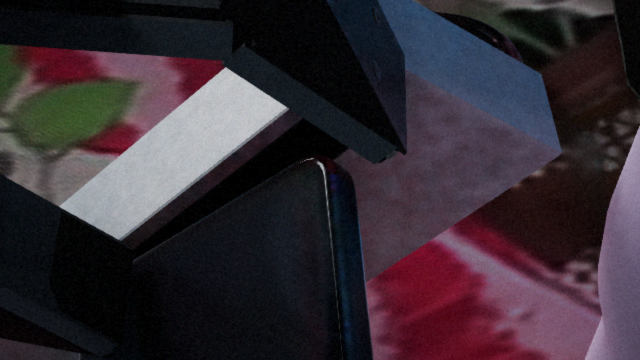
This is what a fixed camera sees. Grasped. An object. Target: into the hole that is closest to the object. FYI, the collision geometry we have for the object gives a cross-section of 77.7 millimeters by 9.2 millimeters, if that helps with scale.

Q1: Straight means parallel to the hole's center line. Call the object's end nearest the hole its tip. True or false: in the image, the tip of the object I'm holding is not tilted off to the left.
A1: True
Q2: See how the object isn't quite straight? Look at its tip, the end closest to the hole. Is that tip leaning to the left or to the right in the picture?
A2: Right
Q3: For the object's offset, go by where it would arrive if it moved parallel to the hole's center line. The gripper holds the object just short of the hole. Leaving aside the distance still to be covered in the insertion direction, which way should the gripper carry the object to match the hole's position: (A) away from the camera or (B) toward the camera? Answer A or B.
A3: A
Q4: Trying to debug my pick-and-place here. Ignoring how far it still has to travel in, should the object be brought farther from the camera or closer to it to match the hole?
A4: Farther
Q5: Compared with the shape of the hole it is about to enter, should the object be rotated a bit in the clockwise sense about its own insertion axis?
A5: No
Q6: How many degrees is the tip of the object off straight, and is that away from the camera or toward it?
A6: 2°, away from the camera
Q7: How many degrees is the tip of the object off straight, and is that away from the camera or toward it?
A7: 2°, away from the camera
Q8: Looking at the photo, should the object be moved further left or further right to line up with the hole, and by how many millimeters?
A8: Further right, 4.4 mm
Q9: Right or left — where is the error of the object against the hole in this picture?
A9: Left
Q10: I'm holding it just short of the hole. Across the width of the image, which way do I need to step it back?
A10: To the right.
